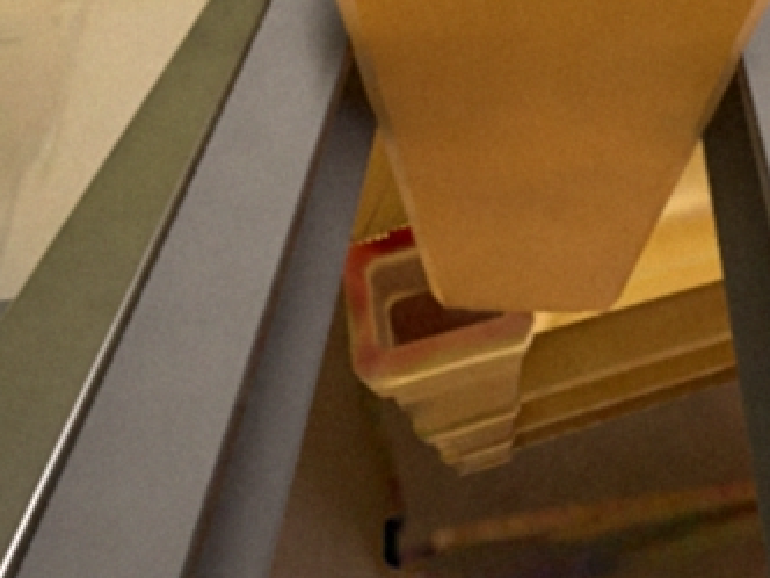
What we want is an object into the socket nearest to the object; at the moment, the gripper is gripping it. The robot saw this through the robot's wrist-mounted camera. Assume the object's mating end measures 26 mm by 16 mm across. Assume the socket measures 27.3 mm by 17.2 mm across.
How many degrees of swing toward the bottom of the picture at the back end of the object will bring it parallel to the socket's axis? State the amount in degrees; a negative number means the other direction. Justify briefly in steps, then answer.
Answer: Leading end at [526, 267]
50 mm back along its center line: [531, 195]
If it were straight, that would be at [534, 195]
The difference has a component of 0.2 px toward the top of the picture
At about 6.56 px/mm, that's 0.2 / 6.56 = 0.0 mm
Its back end leans asin(0.0 / 50) = 0° that way
Final answer: 0
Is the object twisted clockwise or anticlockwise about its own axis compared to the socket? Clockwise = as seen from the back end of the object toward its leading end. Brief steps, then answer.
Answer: Across its leading end, its midline runs from [462, 265] to [589, 269]
Matched to the socket, that would run from [463, 285] to [587, 250]
So it's rolled about 16° clockwise
Final answer: Clockwise
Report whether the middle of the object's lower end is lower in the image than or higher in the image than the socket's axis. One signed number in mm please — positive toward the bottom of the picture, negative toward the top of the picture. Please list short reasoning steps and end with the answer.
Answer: Leading end at [526, 267], socket at [436, 287]
Gap along the axis ≈ 1.8 mm
Pushed straight in, it lands at [526, 269]
Its miss has a component of 18.3 px toward the top of the picture
Scale that way ≈ 5.4 px/mm
Offset = 18.3 / 5.4 = 3.4 mm
Final answer: -3.4
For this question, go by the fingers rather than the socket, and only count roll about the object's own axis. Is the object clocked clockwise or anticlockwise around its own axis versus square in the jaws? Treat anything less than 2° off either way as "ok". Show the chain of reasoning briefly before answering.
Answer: Across its leading end, its midline runs from [462, 265] to [589, 269]
Square in the fingers, that would run from [462, 264] to [589, 270]
So it's rolled about 1° anticlockwise
Final answer: ok
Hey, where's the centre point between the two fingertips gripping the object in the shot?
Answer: [546, 9]
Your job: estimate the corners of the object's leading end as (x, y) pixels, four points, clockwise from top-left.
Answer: [465, 223], [589, 228], [590, 313], [459, 309]
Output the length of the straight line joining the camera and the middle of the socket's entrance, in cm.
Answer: 19.9 cm
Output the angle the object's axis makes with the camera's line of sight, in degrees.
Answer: 12°
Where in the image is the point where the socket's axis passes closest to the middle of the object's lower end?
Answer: [436, 285]
